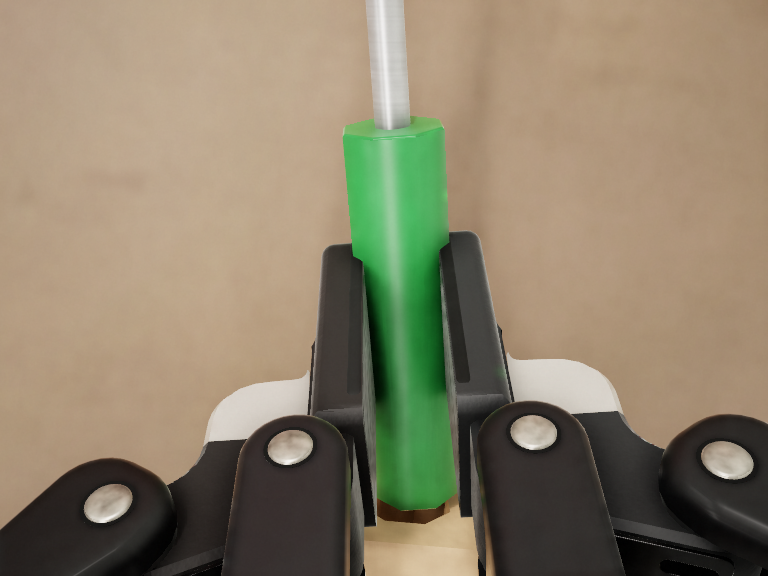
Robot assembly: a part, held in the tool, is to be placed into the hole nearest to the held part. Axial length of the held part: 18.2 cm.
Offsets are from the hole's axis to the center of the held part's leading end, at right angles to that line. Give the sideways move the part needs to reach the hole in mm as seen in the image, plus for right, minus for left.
-1.9 mm
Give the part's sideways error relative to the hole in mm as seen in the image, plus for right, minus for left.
+1.9 mm
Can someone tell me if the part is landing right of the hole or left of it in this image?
It's landing right of it.
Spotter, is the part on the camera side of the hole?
No
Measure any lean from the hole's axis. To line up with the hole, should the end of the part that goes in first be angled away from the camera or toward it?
toward
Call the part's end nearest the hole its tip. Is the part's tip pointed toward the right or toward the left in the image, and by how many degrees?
Toward the right, 9°
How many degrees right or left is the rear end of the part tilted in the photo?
9° left.
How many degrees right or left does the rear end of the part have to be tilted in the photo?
9° right.
